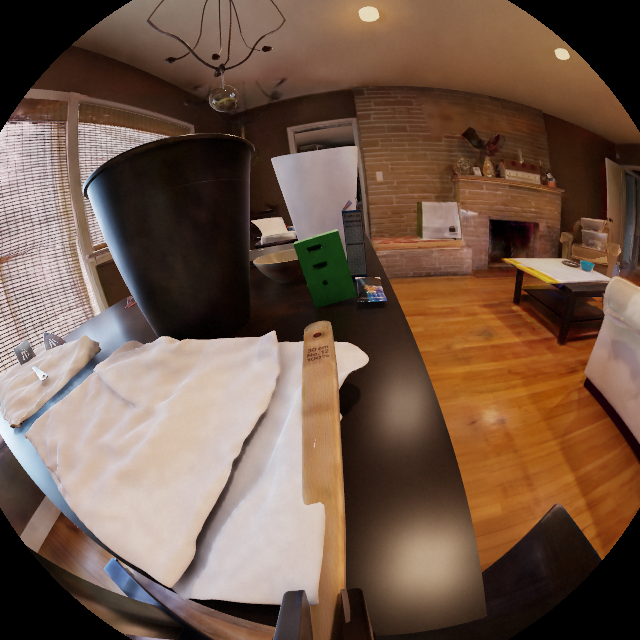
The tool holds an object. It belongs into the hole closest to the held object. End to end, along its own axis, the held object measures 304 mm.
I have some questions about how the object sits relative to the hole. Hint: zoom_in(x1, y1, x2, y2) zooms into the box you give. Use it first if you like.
zoom_in(180, 190, 390, 400)
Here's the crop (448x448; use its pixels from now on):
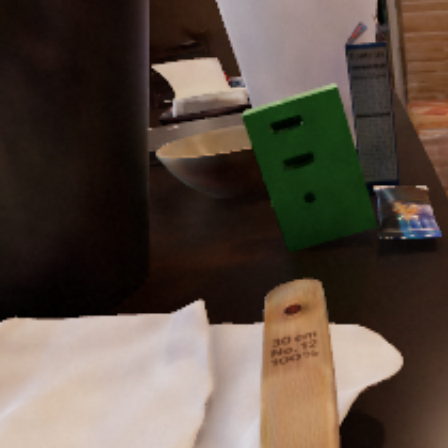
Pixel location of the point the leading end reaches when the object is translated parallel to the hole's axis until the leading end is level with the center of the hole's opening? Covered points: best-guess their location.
[294, 166]
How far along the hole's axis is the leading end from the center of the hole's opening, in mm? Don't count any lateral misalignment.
Unclear when looking along the axis: probably 169 to 210 mm. A side view would help.
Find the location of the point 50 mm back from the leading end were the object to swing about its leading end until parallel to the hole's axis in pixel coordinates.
[294, 362]
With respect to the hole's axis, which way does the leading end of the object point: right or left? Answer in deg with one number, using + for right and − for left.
-1.1
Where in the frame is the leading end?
[294, 288]
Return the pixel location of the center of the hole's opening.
[298, 162]
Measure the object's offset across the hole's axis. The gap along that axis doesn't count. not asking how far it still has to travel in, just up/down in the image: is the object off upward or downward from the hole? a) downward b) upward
a
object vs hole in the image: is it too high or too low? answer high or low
low
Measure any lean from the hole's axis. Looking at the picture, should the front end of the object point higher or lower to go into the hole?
lower
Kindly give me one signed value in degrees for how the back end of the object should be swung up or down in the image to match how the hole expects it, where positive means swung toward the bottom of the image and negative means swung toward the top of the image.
-3.8°
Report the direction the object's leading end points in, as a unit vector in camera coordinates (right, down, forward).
[-0.03, -0.48, 0.88]
